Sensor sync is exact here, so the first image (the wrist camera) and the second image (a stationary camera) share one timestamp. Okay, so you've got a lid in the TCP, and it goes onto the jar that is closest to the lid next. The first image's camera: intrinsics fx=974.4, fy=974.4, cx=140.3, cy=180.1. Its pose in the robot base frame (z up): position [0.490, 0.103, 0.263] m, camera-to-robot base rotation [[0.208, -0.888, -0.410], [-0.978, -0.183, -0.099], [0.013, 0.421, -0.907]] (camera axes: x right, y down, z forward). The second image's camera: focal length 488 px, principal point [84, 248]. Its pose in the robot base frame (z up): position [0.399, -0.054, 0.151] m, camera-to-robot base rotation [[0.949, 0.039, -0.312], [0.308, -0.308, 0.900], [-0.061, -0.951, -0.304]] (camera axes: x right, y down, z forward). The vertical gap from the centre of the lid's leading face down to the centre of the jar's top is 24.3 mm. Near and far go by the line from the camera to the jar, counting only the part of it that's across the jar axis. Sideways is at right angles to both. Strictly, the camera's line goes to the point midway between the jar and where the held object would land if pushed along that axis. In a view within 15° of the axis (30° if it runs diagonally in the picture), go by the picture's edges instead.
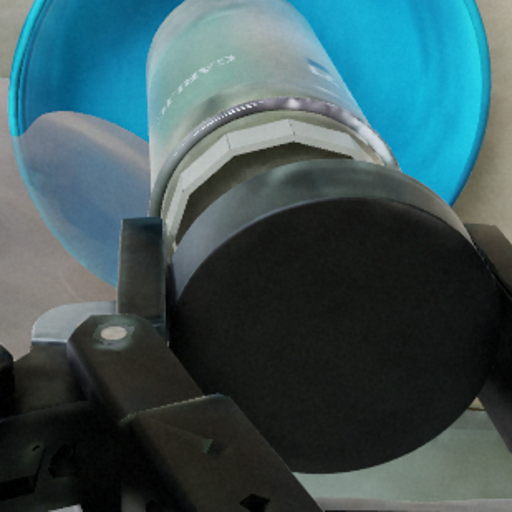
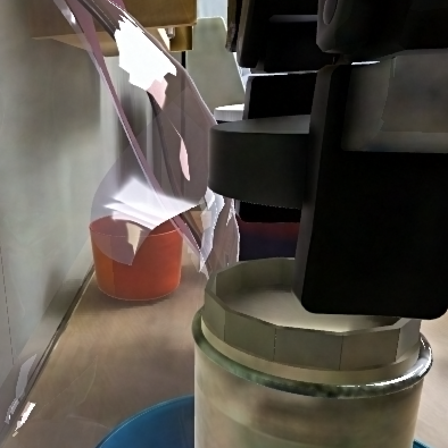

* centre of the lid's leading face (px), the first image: [319, 301]
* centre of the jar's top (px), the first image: [285, 245]
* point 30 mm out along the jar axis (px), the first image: [313, 338]
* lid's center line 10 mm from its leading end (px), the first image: [331, 337]
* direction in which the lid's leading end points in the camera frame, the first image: [-0.01, -0.43, 0.90]
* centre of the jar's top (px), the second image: [304, 288]
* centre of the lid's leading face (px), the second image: [332, 182]
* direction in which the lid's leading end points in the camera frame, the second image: [0.07, 0.95, 0.30]
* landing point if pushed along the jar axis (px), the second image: [322, 291]
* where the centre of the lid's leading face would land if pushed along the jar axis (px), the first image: [295, 229]

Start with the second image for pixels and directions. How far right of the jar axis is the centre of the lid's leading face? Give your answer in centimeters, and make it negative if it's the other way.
0.4

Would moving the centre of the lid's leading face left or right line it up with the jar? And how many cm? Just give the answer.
left, 0.4 cm

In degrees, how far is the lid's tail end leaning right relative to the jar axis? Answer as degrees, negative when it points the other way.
0

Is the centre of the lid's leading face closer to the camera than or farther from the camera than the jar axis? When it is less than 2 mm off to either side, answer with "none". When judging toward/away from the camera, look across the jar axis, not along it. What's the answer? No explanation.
none

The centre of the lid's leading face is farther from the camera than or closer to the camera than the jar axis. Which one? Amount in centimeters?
0.0 cm

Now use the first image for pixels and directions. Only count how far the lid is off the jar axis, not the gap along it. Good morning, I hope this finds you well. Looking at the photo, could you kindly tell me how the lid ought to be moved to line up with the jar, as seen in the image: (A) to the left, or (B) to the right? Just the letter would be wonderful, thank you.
A

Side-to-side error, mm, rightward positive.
3 mm
